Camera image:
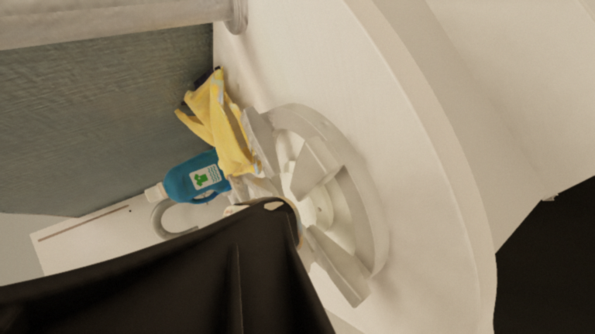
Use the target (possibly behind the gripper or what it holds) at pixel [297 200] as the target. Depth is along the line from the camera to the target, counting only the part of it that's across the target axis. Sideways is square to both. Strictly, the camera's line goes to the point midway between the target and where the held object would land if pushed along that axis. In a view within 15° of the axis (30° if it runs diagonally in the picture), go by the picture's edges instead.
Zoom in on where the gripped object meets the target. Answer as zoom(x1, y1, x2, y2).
zoom(260, 144, 450, 334)
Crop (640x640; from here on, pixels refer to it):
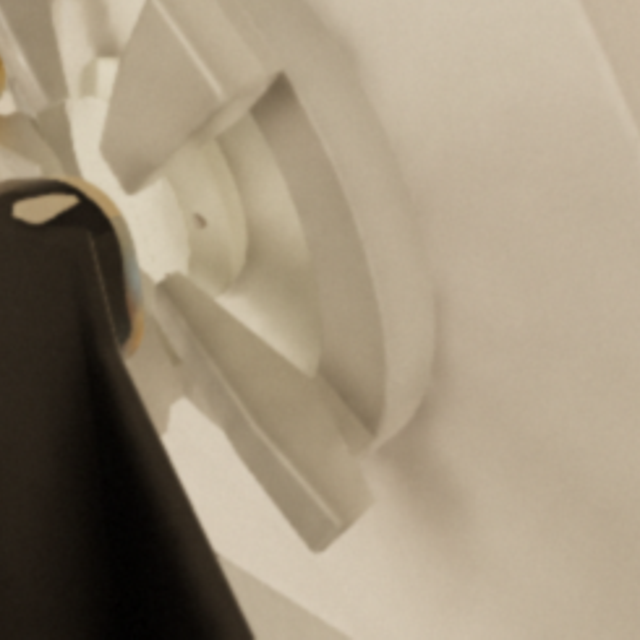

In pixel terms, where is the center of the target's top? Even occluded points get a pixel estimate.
(124, 191)

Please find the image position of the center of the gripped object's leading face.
(72, 266)

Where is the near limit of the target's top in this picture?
(160, 169)

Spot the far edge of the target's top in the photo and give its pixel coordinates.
(96, 209)

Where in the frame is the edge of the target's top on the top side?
(76, 101)

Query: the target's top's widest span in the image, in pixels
209

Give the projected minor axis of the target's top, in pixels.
75

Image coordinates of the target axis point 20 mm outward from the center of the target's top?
(41, 236)

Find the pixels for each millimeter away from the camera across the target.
1.7

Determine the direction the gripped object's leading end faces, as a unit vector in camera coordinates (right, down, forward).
[0.60, -0.16, 0.78]

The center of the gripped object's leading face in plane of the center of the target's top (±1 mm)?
no

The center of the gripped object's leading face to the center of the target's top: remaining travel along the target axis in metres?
0.025 m

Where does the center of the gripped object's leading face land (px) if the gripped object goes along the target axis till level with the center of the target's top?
(196, 196)

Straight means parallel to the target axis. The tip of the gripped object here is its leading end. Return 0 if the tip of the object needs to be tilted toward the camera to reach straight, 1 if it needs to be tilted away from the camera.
0

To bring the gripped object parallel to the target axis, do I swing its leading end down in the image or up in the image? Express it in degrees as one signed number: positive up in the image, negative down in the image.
1

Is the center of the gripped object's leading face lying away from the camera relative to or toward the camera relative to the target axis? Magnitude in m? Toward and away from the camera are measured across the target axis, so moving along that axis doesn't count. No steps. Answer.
0.029 m toward

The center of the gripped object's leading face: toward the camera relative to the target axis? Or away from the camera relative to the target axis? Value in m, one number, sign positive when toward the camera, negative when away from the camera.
0.029
